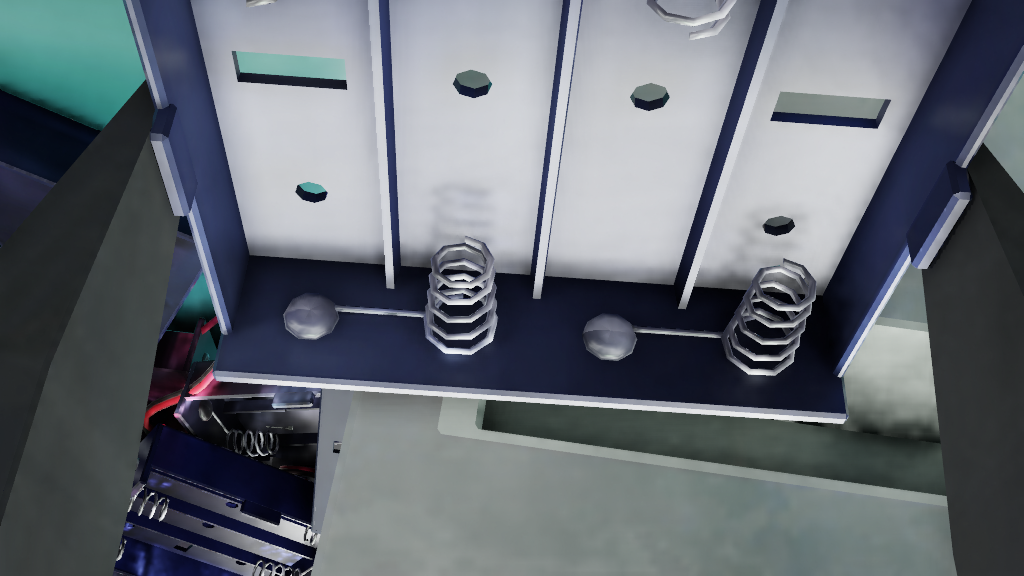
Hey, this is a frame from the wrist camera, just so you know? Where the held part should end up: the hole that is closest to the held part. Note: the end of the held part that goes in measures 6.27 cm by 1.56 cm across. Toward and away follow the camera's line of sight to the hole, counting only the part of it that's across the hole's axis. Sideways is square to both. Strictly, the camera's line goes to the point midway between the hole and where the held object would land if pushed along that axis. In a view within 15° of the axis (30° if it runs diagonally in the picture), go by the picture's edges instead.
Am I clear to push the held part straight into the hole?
No. Twist the held part 4° clockwise, as seen from its rear end. Move the held part 27 mm right and 11 mm to the far side. Then push it straight in.
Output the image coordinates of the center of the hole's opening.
(786, 388)
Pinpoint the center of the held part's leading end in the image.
(533, 340)
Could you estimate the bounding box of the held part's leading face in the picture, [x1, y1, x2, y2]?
[214, 258, 843, 428]
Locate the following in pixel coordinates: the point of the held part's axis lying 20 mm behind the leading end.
(549, 221)
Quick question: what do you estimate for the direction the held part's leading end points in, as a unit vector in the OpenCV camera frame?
[-0.06, 0.57, 0.82]
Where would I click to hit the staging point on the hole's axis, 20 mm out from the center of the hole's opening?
(841, 290)
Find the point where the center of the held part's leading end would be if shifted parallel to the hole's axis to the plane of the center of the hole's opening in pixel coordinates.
(526, 386)
